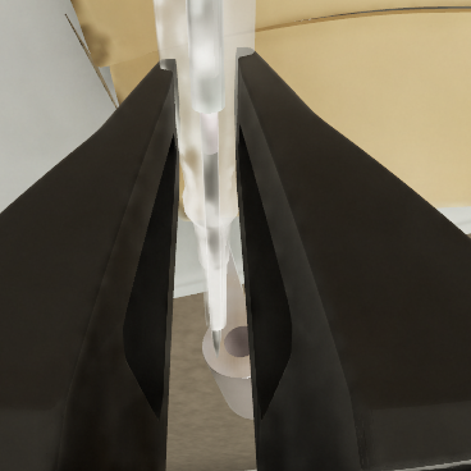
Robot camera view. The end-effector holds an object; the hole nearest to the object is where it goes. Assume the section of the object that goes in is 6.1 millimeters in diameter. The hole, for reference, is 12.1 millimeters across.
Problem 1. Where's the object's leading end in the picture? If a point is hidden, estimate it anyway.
(217, 352)
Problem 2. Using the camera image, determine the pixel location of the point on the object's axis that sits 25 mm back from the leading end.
(215, 305)
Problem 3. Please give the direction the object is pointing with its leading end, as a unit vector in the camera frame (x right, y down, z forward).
[0.03, 0.66, 0.75]
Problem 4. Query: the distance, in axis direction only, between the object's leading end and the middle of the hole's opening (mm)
4.5 mm
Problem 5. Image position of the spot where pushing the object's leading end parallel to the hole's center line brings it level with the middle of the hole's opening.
(220, 359)
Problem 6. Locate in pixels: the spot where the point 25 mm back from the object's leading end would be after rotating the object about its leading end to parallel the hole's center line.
(196, 307)
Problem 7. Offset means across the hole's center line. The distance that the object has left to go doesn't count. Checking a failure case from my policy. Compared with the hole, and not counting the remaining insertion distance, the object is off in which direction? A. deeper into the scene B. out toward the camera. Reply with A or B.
B
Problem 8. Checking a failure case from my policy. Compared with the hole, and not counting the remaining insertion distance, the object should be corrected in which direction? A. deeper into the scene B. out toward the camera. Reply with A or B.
A
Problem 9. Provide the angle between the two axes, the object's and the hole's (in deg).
12°
